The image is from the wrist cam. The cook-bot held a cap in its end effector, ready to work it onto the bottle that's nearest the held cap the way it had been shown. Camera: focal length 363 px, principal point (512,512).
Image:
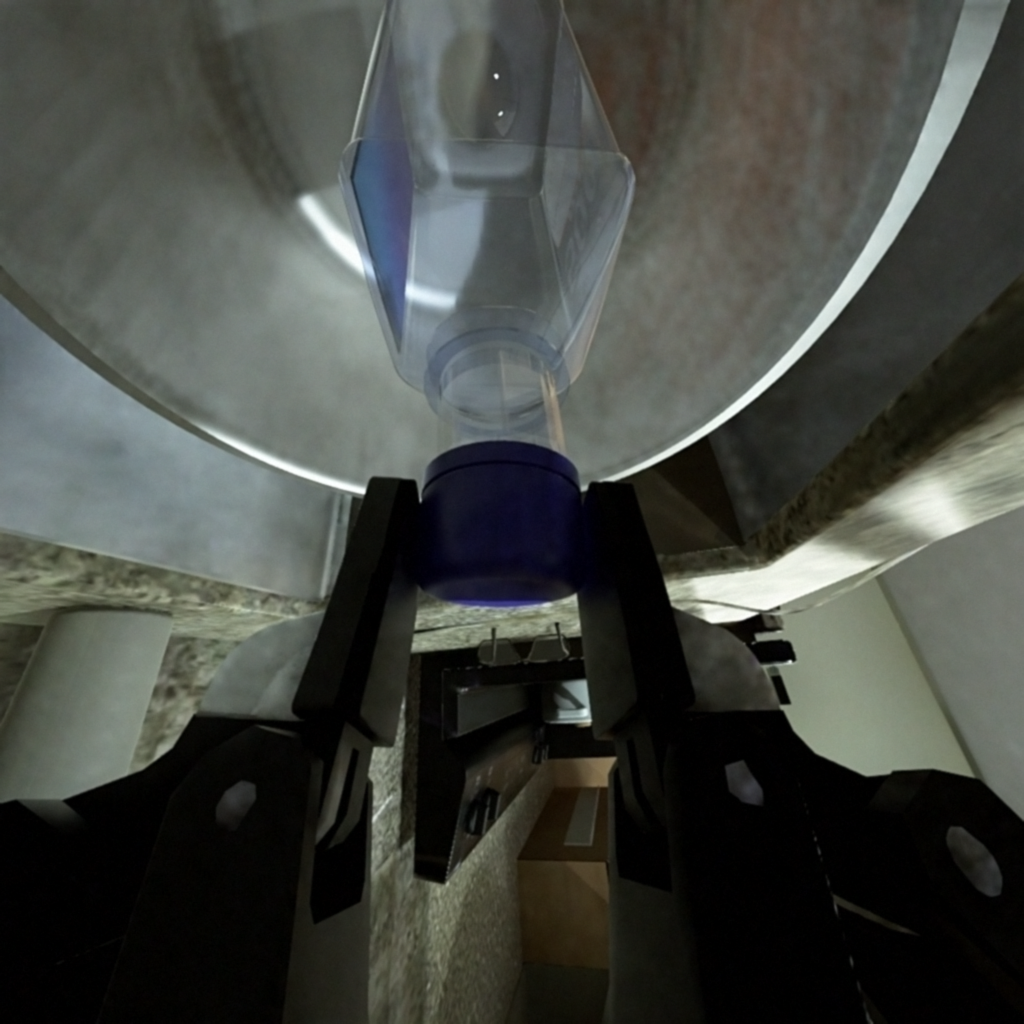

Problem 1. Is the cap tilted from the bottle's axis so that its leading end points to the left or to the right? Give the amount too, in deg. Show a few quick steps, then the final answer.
Leading end at (501,487)
20 mm back along its center line: (501,583)
If it were straight, that would be at (508,583)
The difference has a component of 6.5 px to the left
At about 5.51 px/mm, that's 6.5 / 5.51 = 1.2 mm
Its tail end leans asin(1.2 / 20) = 3° that way, so its leading end points to the right
=> right, 3 degrees
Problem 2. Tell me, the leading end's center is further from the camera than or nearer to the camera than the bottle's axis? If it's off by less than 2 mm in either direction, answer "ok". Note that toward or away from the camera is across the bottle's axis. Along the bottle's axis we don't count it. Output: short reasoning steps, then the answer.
Leading end at (501,487), bottle at (503,470)
Gap along the axis ≈ 2.2 mm
Pushed straight on, it lands at (501,477)
Its miss has a component of 7.5 px further from the camera
Scale that way ≈ 2.52 px/mm
Offset = 7.5 / 2.52 = 3.0 mm
=> further
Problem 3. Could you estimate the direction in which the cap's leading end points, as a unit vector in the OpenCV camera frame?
[-0.01, -0.90, 0.43]
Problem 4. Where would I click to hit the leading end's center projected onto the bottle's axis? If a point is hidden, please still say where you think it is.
(504,479)
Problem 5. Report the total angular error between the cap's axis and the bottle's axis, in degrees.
3 degrees
